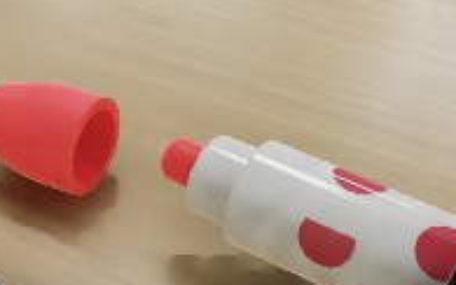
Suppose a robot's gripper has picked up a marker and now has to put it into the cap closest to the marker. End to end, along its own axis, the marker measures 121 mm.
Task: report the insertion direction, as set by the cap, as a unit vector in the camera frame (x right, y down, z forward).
[-0.93, -0.28, 0.22]

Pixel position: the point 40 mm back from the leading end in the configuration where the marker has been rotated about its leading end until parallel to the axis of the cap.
[414, 233]

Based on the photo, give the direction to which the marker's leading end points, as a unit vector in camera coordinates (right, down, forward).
[-0.88, -0.36, 0.31]

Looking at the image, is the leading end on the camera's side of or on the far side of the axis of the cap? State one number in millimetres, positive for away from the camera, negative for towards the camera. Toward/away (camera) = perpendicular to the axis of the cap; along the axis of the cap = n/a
-7.0

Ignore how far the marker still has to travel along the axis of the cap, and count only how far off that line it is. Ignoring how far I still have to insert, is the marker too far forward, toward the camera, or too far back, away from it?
It's too far forward.

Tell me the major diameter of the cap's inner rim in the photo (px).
79 px

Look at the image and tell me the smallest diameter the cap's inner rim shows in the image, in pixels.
34 px

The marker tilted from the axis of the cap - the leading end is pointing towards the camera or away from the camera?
away

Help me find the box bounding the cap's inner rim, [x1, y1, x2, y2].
[73, 108, 114, 184]

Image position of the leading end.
[168, 155]

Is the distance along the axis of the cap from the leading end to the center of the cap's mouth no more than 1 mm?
no

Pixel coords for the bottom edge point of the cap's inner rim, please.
[81, 184]

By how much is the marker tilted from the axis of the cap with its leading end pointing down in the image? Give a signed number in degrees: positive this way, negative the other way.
-6

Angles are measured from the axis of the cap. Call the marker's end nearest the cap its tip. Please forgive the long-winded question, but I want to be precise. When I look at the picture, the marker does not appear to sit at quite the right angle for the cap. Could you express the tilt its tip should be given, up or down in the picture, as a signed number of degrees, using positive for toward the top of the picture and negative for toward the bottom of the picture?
-6°

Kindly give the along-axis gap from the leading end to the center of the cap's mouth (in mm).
15.7 mm

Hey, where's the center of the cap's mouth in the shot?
[94, 146]
